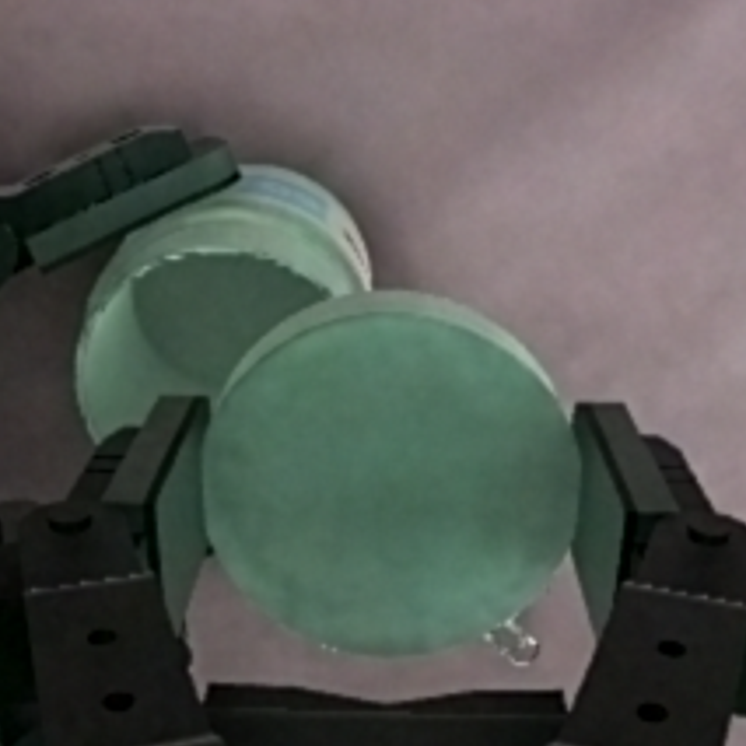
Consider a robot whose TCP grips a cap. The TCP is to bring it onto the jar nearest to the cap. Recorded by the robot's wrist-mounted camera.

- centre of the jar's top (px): (217, 384)
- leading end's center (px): (388, 461)
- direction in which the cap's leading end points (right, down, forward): [0.05, -0.35, 0.94]
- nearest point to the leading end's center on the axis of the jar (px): (212, 406)
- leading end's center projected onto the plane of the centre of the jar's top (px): (386, 437)

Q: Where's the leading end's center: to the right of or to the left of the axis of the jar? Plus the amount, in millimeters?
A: 26.8 mm right

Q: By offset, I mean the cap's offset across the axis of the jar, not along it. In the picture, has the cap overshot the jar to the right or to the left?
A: It has overshot to the right.

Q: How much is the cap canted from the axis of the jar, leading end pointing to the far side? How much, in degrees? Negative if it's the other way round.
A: 4

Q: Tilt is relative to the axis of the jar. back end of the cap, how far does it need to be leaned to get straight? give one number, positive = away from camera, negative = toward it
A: +4°

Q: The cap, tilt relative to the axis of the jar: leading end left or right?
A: right

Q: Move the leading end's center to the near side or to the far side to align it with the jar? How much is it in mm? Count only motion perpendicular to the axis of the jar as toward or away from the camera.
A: 7.5 mm to the near side

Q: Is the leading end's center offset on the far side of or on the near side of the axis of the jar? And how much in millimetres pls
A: 7.5 mm to the far side
